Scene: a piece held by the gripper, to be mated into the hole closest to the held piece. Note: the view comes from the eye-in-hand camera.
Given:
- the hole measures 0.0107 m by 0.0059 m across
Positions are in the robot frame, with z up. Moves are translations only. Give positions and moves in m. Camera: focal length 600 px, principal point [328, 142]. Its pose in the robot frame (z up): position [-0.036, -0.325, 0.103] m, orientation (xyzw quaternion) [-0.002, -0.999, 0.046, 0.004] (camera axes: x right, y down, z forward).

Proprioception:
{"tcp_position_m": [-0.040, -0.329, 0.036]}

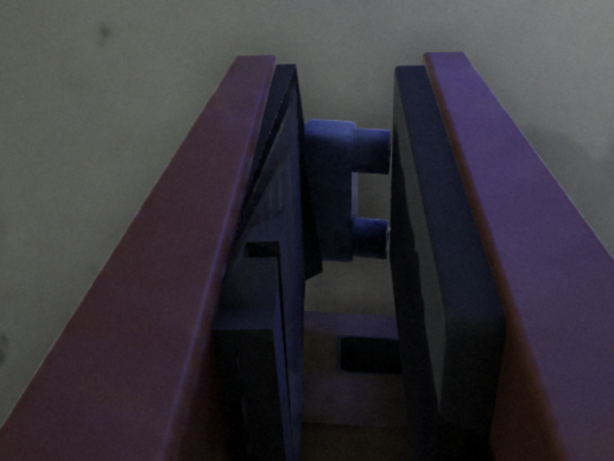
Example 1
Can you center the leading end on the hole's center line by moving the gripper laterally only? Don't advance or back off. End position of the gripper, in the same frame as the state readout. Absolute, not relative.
[-0.045, -0.325, 0.042]
